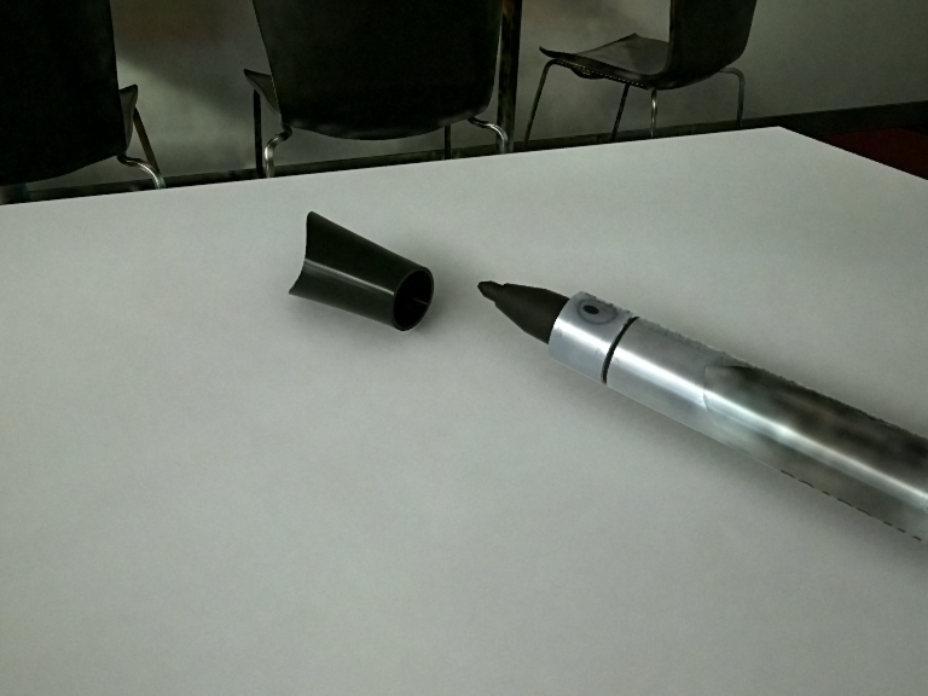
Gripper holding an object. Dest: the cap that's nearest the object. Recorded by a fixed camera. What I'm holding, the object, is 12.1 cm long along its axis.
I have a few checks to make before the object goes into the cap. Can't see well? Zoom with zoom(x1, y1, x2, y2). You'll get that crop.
zoom(380, 110, 660, 390)
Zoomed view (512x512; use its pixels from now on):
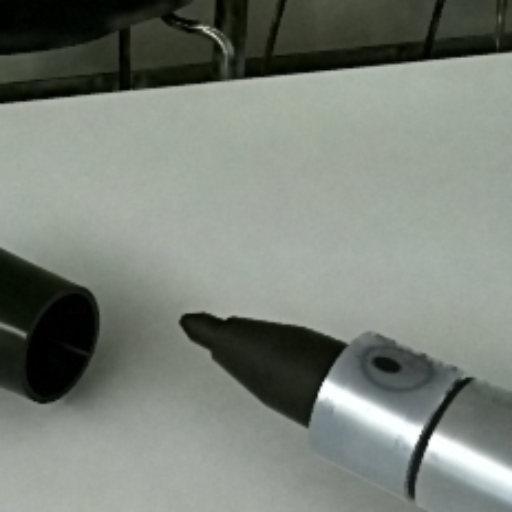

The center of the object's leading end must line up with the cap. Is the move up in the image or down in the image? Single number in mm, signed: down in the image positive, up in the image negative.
+8.7

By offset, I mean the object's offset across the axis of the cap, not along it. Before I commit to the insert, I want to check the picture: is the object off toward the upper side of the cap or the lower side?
It's off toward the upper side in the picture.

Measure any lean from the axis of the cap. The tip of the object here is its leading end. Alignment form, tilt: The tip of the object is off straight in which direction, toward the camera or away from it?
The tip is off straight by 2° away from the camera.

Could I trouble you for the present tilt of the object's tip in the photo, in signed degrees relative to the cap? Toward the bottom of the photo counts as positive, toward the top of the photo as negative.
-3°

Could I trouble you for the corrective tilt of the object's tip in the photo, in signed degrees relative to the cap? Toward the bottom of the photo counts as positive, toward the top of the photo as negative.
+3°

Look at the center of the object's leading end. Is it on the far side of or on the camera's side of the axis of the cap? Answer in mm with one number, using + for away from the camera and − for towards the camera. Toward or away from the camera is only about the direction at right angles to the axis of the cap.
+5.3

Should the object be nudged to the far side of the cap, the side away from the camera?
No

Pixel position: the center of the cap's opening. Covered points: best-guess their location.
(61, 345)

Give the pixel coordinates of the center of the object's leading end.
(181, 318)

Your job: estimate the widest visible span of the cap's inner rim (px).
109 px

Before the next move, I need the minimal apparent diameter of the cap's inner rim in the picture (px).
60 px

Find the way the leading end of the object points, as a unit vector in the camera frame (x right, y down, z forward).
[-0.78, -0.41, 0.47]

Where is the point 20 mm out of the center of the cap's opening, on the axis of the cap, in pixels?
(194, 402)

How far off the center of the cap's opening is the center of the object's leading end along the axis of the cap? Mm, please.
11.4 mm

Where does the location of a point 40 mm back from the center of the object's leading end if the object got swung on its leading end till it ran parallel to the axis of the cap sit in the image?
(485, 438)

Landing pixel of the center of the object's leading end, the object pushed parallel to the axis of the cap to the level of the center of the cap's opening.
(107, 289)
